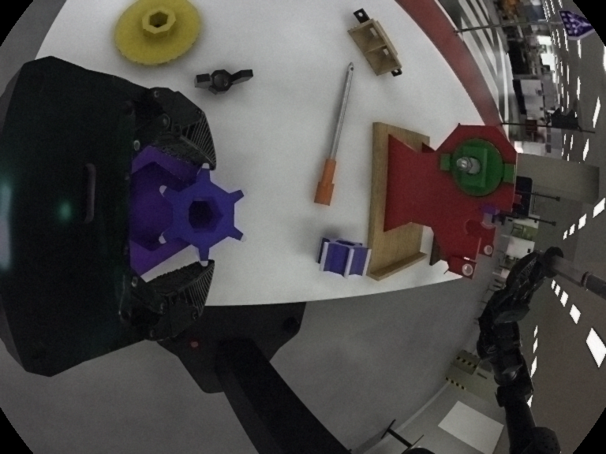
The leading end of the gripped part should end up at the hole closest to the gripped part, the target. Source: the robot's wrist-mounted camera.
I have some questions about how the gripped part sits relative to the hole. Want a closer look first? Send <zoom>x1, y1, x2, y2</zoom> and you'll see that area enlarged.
<zoom>80, 20, 360, 300</zoom>
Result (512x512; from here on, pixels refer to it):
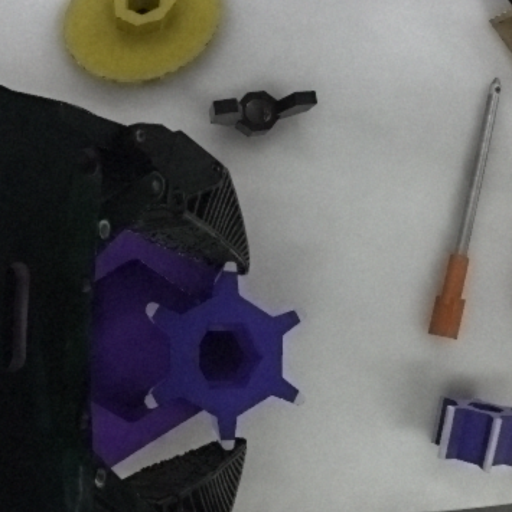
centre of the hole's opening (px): (130, 342)
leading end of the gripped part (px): (217, 355)
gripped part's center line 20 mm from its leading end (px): (221, 355)
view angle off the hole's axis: 9°
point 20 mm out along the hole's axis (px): (129, 349)
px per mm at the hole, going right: 2.1
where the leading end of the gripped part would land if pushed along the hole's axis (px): (213, 352)

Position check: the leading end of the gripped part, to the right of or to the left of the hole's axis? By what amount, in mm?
39.1 mm right

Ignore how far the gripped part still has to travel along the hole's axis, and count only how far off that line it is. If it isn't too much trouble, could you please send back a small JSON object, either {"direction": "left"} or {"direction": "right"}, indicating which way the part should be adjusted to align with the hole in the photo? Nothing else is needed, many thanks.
{"direction": "left"}

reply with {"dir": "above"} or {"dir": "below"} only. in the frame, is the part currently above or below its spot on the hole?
{"dir": "below"}

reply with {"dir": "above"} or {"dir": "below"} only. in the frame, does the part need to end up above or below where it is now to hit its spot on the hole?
{"dir": "above"}

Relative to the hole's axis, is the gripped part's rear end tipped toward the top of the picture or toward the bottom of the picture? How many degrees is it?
11° up

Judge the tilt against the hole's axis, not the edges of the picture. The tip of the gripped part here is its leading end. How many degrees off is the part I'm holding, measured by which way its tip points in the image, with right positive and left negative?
3°

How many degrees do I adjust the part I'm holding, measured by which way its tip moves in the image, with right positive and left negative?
-3°
